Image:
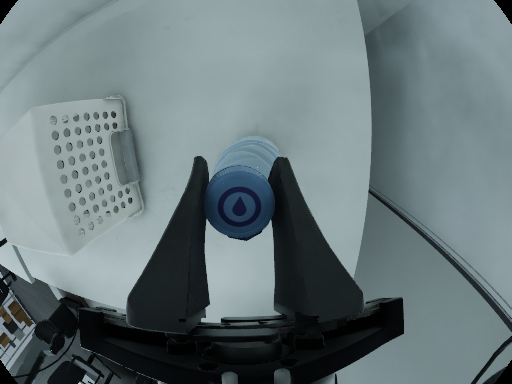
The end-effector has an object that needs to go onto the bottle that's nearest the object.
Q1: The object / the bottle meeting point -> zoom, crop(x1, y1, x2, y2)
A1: crop(170, 110, 320, 260)
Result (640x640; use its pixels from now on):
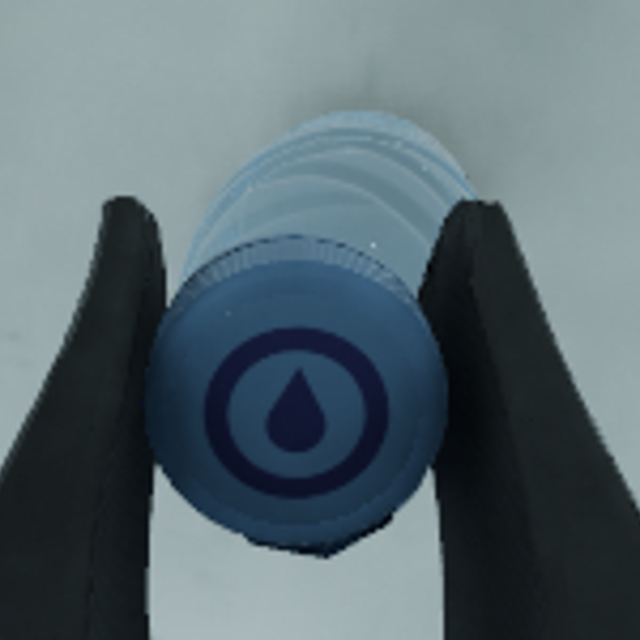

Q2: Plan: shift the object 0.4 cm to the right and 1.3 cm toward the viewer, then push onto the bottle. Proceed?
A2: No. That move goes the wrong way. Swing the object's tail end 7.2 degrees to the left and 2.6 degrees away from the viewer, pivoting on its leading end. Move the object 0.4 cm to the right and 1.3 cm away from the viewer. Then guide it straight on.
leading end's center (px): x=293, y=370
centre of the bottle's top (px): x=302, y=469
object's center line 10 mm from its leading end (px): x=295, y=403
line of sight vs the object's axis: 19.7 degrees
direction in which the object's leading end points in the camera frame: [-0.10, -0.32, 0.94]
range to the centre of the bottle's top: 10.8 cm
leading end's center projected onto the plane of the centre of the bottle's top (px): x=296, y=361
